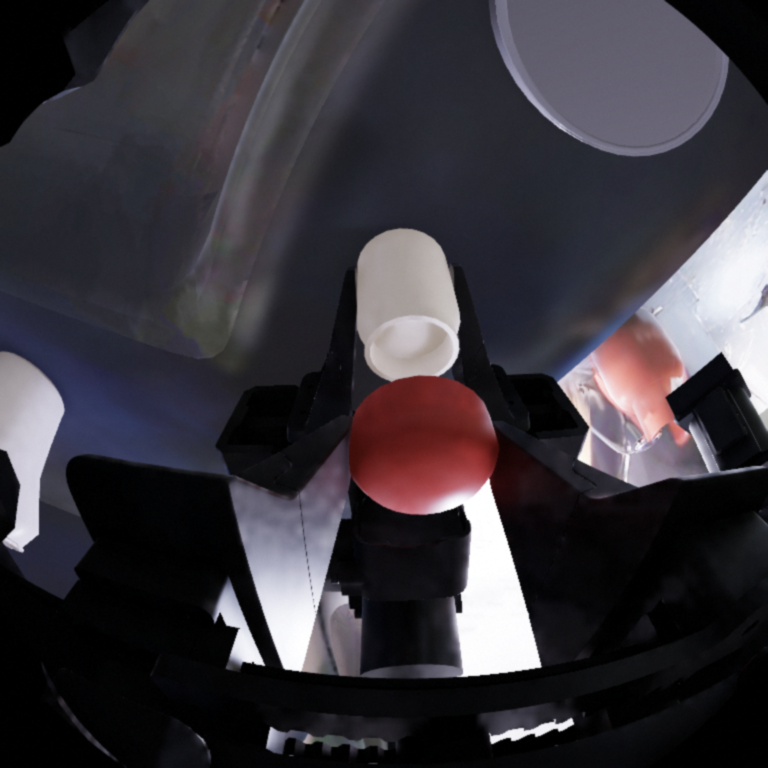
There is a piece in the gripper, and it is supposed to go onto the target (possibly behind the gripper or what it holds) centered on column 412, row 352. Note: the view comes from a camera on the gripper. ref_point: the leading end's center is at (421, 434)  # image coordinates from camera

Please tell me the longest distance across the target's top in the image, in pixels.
95 px

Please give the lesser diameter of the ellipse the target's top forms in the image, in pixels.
67 px

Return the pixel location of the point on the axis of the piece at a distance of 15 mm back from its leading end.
(424, 471)

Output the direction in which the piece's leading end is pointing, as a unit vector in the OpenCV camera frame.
[0.02, -0.56, 0.83]

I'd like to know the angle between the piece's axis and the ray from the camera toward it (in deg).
42°

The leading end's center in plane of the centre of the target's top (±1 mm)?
no

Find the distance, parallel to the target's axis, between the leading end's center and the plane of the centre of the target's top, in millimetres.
34.3 mm

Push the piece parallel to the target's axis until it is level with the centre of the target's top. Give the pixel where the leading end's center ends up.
(412, 353)

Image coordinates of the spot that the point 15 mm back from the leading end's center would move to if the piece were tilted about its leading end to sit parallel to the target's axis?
(425, 479)

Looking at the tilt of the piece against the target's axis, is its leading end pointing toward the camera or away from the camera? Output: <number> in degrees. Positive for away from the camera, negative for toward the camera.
15

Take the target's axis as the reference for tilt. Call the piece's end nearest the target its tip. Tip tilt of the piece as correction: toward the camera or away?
As correction, the tip should be tilted 15° toward the camera.

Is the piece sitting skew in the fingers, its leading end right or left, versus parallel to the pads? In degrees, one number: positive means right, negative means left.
-1

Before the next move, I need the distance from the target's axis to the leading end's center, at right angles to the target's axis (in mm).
0.3 mm
